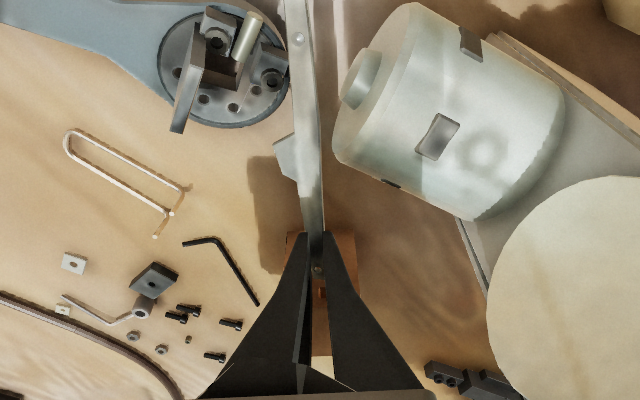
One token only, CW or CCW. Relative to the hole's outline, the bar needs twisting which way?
CCW
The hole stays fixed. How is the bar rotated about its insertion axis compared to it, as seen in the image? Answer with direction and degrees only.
clockwise 13 degrees
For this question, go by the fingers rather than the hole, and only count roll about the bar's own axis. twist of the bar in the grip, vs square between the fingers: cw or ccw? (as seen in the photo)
cw
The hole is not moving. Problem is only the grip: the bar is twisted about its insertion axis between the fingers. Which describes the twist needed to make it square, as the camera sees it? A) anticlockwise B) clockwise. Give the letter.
A
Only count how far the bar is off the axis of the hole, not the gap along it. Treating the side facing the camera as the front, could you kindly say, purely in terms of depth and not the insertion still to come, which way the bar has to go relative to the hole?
Toward the front
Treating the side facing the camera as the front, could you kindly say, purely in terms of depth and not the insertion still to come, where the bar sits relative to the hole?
Behind it
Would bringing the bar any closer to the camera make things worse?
No
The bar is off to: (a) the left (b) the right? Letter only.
a
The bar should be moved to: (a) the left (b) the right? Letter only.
b
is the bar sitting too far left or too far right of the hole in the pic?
too far left
